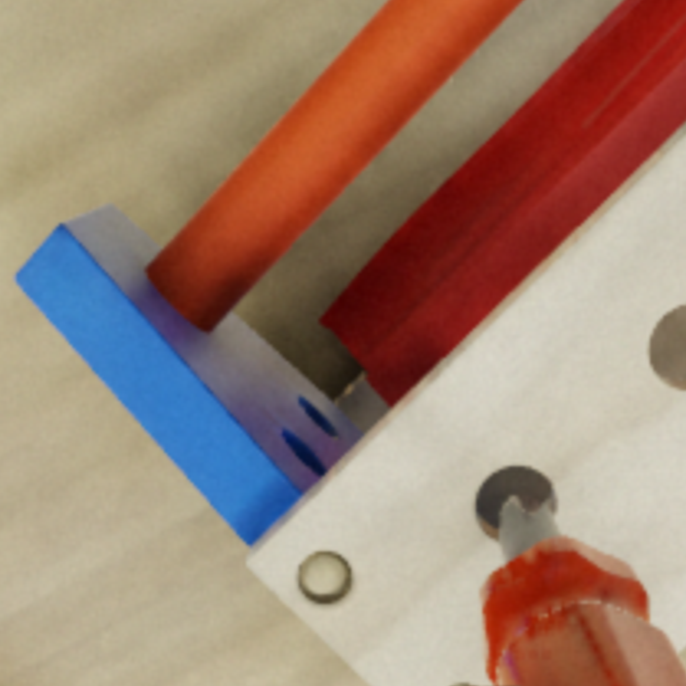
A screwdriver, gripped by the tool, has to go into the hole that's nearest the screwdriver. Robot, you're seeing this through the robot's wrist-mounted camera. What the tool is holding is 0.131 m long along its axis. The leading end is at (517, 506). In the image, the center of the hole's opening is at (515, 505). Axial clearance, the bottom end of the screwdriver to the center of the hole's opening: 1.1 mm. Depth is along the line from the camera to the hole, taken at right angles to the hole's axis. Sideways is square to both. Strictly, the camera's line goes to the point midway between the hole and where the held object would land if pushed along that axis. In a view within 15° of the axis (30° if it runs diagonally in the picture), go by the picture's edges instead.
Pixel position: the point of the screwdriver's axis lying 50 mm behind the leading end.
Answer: (556, 609)

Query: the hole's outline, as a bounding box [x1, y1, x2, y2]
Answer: [475, 465, 556, 544]

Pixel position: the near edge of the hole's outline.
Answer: (503, 468)

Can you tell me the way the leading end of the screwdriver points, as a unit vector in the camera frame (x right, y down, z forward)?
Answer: [0.01, -0.44, 0.90]

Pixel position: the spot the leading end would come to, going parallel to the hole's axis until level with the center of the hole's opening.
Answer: (516, 504)

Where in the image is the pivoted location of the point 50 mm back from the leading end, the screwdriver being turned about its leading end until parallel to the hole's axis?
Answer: (545, 594)

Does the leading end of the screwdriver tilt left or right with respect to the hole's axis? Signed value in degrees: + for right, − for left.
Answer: -1

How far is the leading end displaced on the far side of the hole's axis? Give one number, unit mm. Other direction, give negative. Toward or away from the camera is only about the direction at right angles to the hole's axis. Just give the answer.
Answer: -0.2

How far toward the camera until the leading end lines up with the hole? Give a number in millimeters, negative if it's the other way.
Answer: -0.2

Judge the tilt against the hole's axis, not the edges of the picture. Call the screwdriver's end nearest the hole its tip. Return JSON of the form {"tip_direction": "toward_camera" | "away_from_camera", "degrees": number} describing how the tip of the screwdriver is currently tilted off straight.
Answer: {"tip_direction": "toward_camera", "degrees": 3}

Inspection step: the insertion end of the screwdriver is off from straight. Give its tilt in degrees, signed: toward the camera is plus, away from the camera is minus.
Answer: 3°
